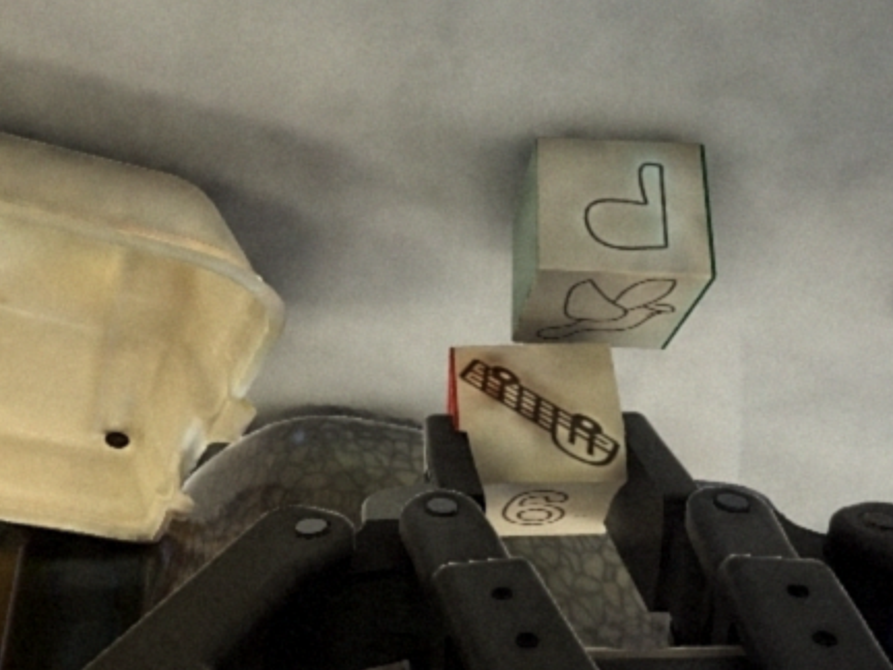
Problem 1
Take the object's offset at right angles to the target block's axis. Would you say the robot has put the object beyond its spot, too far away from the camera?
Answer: Yes
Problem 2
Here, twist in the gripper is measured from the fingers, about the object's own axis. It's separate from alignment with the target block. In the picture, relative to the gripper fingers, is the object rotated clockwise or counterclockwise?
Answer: It's rotated counterclockwise.
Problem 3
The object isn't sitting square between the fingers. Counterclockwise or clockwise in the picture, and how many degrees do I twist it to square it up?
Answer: Clockwise, 4°
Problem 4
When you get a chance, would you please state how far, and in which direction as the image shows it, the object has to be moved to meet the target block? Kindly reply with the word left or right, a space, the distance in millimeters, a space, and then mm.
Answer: right 16 mm
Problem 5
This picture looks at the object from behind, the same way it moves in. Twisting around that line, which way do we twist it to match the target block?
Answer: Clockwise.
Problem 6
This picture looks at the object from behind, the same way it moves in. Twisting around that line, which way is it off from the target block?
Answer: Counterclockwise.
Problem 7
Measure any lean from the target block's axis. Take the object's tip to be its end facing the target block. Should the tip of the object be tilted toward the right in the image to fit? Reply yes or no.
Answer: yes
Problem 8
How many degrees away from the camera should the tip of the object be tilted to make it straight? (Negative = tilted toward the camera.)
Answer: -4°
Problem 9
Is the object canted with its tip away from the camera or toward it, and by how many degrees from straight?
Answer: Tip away from the camera, 4°
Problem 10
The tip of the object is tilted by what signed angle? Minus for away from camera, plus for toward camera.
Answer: -4°
